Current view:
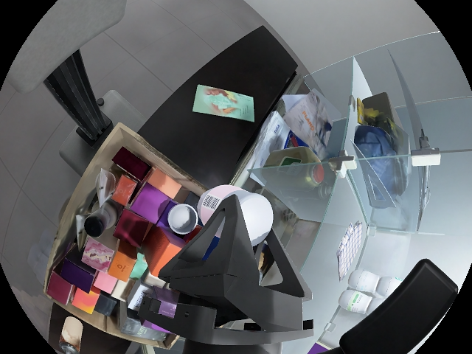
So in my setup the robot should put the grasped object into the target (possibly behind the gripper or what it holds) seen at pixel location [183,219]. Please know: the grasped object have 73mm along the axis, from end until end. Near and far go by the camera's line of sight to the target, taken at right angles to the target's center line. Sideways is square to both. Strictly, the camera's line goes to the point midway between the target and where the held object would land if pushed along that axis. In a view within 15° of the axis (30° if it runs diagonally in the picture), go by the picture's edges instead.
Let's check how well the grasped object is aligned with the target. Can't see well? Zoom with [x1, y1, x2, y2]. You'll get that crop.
[120, 130, 270, 280]
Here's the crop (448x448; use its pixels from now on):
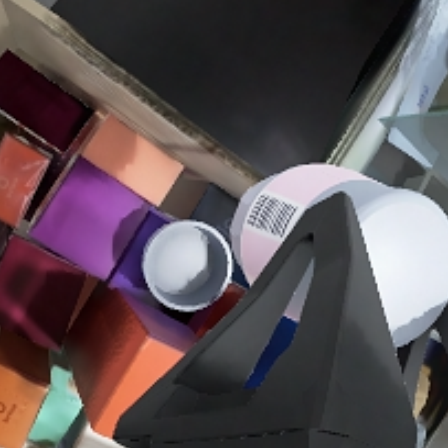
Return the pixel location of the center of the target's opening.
(189, 266)
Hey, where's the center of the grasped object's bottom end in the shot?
(285, 230)
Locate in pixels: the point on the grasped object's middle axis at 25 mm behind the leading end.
(316, 242)
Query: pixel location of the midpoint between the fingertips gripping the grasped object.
(382, 246)
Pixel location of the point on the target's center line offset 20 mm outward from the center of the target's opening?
(199, 274)
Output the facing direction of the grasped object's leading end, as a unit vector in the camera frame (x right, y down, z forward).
[-0.52, -0.02, 0.85]
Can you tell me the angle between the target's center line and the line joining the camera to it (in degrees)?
19 degrees
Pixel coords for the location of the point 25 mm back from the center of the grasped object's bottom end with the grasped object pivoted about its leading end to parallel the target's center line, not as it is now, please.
(317, 239)
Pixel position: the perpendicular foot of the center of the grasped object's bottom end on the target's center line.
(263, 320)
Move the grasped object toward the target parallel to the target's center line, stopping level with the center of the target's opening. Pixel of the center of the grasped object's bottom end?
(205, 205)
